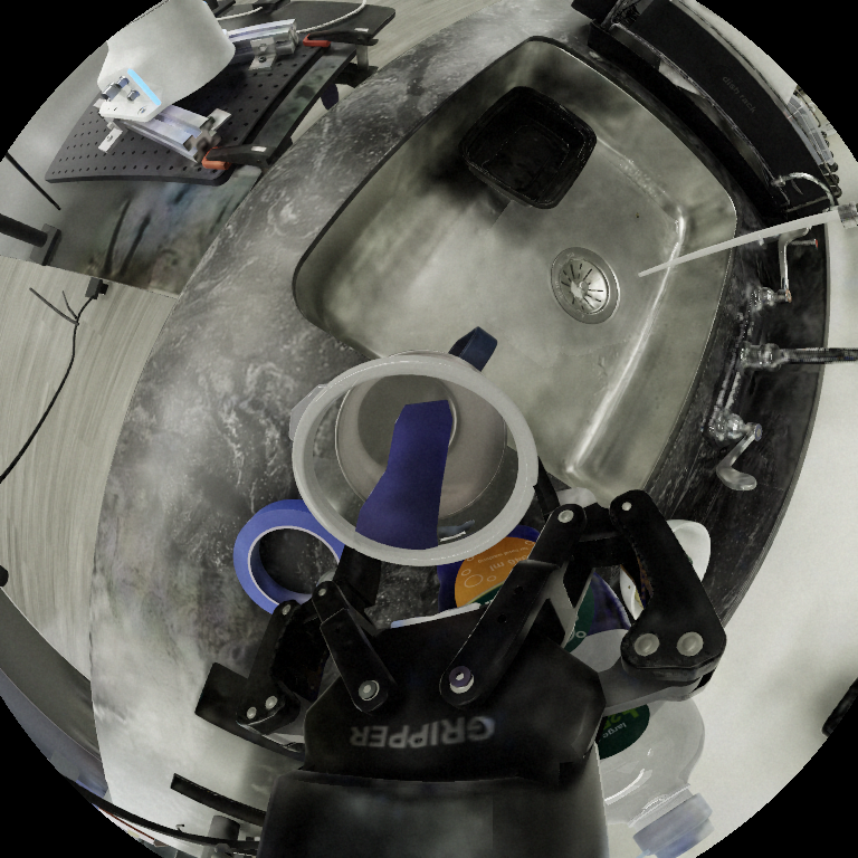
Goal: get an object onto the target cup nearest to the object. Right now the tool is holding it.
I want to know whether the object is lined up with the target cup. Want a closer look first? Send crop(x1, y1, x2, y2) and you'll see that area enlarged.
crop(240, 130, 660, 550)
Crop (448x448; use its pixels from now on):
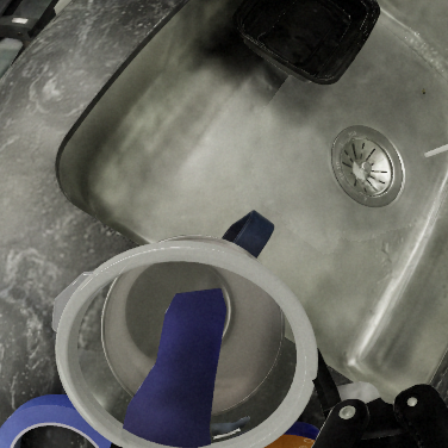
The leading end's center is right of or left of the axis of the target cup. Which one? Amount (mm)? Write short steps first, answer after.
Leading end at (182, 371), target cup at (195, 329)
Gap along the axis ≈ 39.1 mm
Pushed straight on, it lands at (175, 350)
Its miss has a component of 20.3 px left
Scale that way ≈ 2.15 px/mm
Offset = 20.3 / 2.15 = 9.4 mm
So: Left, 9.4 mm
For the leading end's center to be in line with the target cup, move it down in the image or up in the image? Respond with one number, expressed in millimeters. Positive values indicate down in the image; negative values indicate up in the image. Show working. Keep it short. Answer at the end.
Leading end at (182, 371), target cup at (195, 329)
Gap along the axis ≈ 39.1 mm
Pushed straight on, it lands at (175, 350)
Its miss has a component of 20.3 px down in the image
Scale that way ≈ 2.13 px/mm
Offset = 20.3 / 2.13 = 9.5 mm
So: -9.5
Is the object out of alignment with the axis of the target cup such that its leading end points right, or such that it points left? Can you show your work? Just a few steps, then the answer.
Leading end at (182, 371)
10 mm back along its center line: (179, 388)
If it were straight, that would be at (184, 379)
The difference has a component of 5.0 px left
At about 2.96 px/mm, that's 5.0 / 2.96 = 1.7 mm
Its back end leans asin(1.7 / 10) = 10° that way, so its leading end points right
So: Right
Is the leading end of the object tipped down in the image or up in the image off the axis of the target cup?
Up
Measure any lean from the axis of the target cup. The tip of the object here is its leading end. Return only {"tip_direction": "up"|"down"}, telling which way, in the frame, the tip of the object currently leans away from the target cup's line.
{"tip_direction": "up"}
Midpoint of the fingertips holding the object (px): (221, 391)
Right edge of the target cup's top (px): (286, 328)
